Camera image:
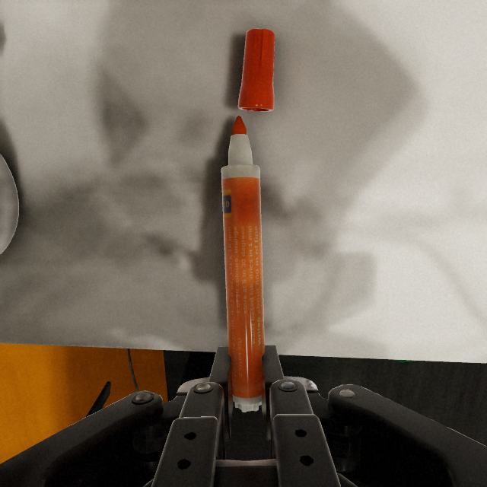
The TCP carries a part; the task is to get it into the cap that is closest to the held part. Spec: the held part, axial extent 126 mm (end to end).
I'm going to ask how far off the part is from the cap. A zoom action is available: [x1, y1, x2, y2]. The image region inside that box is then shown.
[180, 90, 290, 200]
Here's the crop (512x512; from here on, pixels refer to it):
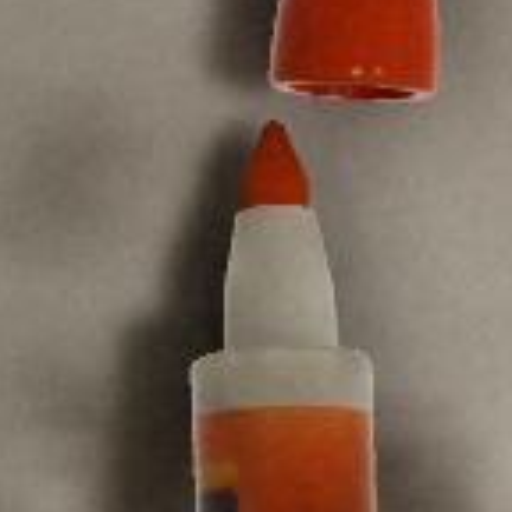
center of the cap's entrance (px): (352,91)
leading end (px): (272,119)
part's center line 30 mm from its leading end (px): (284,452)
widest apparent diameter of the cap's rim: 127 px
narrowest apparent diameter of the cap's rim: 14 px
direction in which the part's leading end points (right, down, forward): [-0.03, -1.00, -0.05]
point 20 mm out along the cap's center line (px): (336,323)
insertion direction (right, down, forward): [0.06, -0.96, -0.28]
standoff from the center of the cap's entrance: 2.5 mm
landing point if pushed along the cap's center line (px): (274,89)
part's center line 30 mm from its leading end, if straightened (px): (254,451)
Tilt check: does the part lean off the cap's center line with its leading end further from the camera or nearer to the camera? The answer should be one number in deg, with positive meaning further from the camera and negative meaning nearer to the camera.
13
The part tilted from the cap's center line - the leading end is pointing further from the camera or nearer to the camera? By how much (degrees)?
further, 13°
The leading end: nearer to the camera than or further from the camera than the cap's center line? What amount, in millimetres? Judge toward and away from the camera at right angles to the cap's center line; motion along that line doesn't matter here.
Unclear from this view: somewhere between 1.0 mm nearer and 12.0 mm further. I'd look again from closer, or from another side.
